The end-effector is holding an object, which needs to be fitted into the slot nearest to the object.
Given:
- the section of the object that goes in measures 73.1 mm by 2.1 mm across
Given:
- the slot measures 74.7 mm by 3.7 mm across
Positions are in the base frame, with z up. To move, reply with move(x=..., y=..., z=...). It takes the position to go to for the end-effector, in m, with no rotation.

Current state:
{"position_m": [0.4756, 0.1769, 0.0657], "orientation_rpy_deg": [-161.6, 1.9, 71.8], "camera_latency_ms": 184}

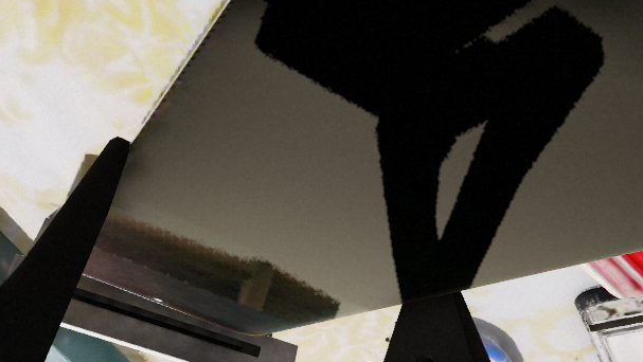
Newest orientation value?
[-161.6, 1.9, 71.8]
